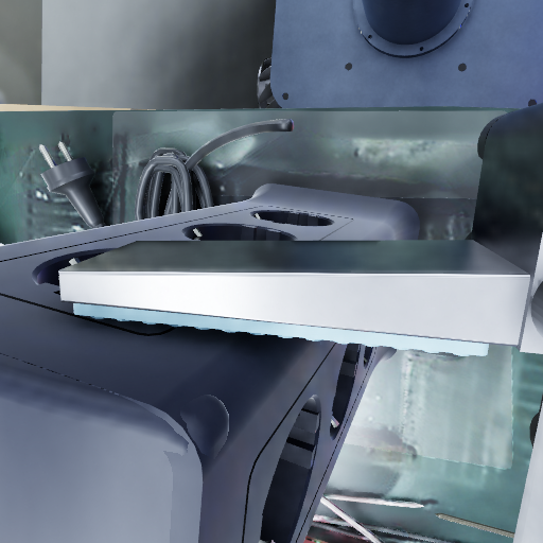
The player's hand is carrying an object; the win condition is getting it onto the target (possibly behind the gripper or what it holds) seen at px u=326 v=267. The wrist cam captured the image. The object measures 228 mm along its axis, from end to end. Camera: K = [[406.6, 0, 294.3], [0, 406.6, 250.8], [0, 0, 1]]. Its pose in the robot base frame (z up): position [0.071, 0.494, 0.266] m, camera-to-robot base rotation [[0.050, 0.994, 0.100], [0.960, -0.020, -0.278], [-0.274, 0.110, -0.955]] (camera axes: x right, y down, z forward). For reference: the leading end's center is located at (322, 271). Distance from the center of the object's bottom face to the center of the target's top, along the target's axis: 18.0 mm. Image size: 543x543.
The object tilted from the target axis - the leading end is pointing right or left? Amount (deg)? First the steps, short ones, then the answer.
Leading end at (322, 271)
50 mm back along its center line: (296, 293)
If it were straight, that would be at (302, 287)
The difference has a component of 5.4 px left
At about 1.89 px/mm, that's 5.4 / 1.89 = 2.9 mm
Its back end leans asin(2.9 / 50) = 3° that way, so its leading end points right
So: right, 3°
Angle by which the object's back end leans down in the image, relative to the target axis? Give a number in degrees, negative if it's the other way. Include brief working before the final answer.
Leading end at (322, 271)
50 mm back along its center line: (296, 293)
If it were straight, that would be at (302, 287)
The difference has a component of 6.0 px down in the image
At about 1.92 px/mm, that's 6.0 / 1.92 = 3.1 mm
Its back end leans asin(3.1 / 50) = 4° that way, so its leading end points up in the image
So: 4
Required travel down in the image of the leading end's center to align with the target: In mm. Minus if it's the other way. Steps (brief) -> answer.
Leading end at (322, 271), target at (326, 267)
Gap along the axis ≈ 18.0 mm
Pushed straight on, it lands at (328, 267)
Its miss has a component of 0.4 px down in the image
Scale that way ≈ 1.48 px/mm
Offset = 0.4 / 1.48 = 0.3 mm
So: -0.3
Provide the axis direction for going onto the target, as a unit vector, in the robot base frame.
[0.00, 0.00, -1.00]
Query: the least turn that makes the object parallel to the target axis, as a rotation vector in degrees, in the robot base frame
[-3, -3, 0]
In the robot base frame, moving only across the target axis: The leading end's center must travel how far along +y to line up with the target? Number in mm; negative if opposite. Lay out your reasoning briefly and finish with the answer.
Move right ≈ -1.0 mm, along [0.05, 1.00, 0.00]
Move down in the image ≈ -0.3 mm, along [1.00, -0.05, 0.00]
y: -1.0 × 1.0 + -0.3 × -0.05 = -1.0 mm
So: -1.0
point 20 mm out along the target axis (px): (320, 271)
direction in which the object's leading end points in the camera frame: [0.33, -0.17, 0.93]
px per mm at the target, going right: 1.5
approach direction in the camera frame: [0.27, -0.11, 0.96]
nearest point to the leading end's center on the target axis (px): (320, 271)
